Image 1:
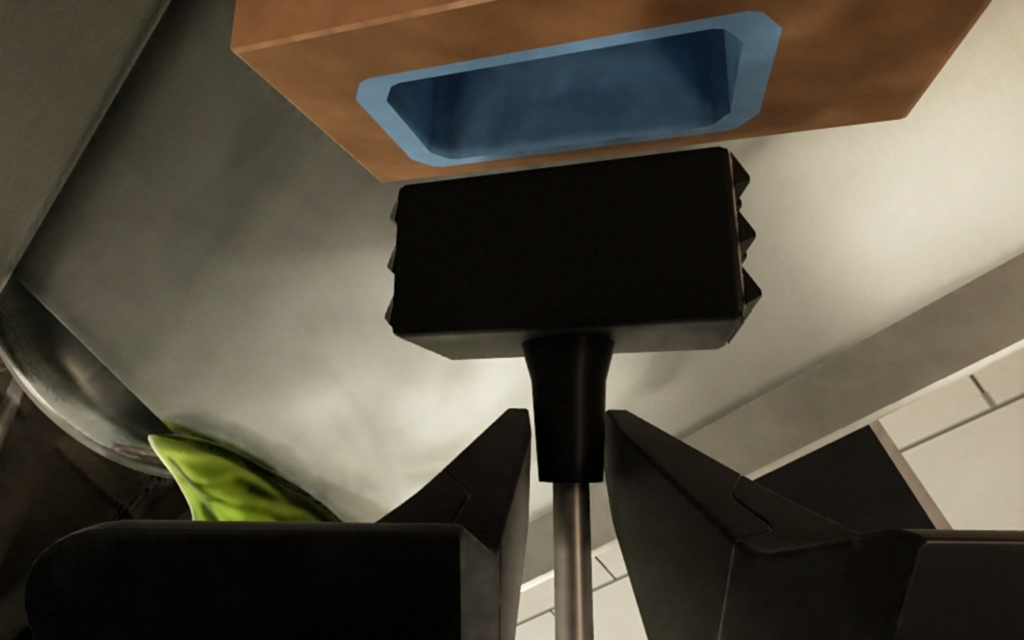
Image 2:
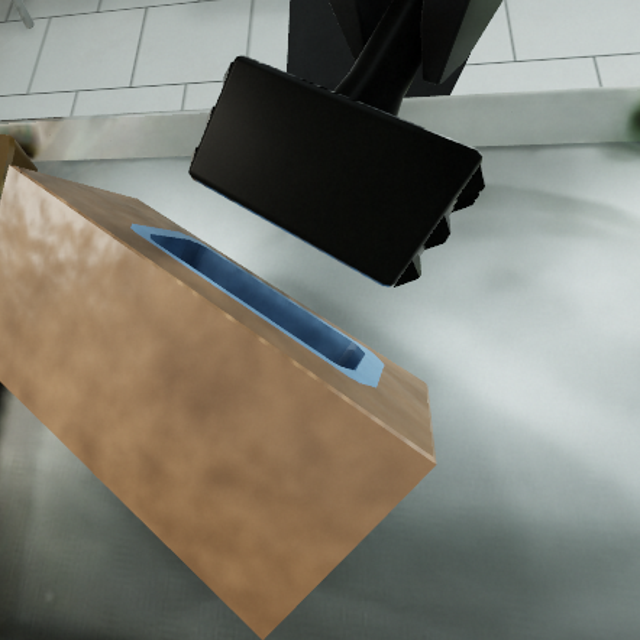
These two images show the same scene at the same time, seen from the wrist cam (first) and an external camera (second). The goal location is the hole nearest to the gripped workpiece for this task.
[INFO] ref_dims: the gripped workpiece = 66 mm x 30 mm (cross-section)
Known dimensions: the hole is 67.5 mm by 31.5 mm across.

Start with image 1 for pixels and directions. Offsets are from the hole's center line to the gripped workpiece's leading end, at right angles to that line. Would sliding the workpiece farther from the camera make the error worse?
Yes
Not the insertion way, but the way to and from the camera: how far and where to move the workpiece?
1.7 mm closer to the camera
